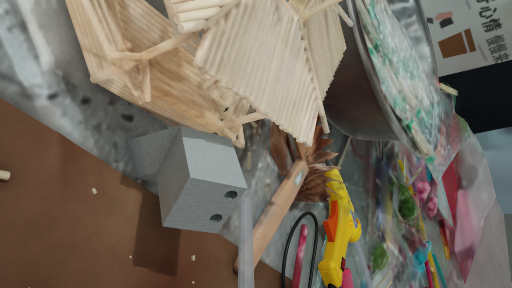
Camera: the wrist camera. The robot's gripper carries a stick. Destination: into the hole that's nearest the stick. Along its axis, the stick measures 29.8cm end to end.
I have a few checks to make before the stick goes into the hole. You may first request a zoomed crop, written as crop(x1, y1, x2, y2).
crop(190, 160, 290, 260)
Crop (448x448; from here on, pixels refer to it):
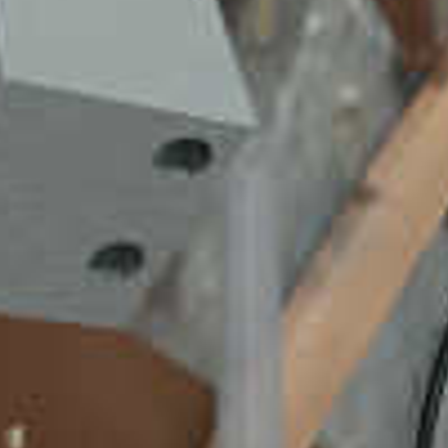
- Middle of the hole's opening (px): [183, 158]
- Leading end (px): [248, 187]
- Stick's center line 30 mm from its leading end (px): [249, 341]
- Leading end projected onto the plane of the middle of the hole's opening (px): [233, 140]
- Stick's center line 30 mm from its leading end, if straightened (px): [308, 379]

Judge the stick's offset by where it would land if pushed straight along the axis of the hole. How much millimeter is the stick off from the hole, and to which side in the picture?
6.9 mm to the right

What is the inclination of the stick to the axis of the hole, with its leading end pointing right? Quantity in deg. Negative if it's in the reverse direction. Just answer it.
10

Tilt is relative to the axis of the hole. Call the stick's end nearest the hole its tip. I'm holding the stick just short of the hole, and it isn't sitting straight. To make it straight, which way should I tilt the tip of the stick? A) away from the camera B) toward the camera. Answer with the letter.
B

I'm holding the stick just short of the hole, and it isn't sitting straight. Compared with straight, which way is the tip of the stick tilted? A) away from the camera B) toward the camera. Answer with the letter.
A
